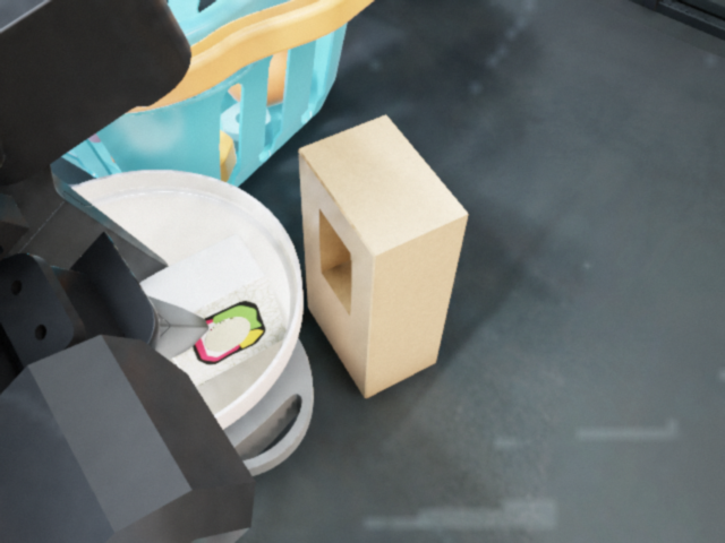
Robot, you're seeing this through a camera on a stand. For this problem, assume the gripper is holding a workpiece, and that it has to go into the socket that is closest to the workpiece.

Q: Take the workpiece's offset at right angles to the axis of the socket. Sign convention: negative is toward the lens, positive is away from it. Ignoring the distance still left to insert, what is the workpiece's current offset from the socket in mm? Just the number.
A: 2

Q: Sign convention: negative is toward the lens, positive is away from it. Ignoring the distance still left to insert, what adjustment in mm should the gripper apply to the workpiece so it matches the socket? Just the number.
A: -2

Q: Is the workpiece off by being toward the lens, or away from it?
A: Away from the lens, 2 mm.

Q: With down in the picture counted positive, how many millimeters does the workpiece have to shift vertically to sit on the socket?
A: 3 mm

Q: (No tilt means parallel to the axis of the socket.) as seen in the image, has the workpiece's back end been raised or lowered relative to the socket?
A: it's been lowered.

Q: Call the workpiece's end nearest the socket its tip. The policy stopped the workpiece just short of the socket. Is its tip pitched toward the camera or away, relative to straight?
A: Its tip is pitched toward the camera.

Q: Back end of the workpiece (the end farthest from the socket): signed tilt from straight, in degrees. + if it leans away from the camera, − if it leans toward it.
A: 5°

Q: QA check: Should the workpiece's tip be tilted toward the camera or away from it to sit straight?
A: The tip should be tilted 5° away from the camera.
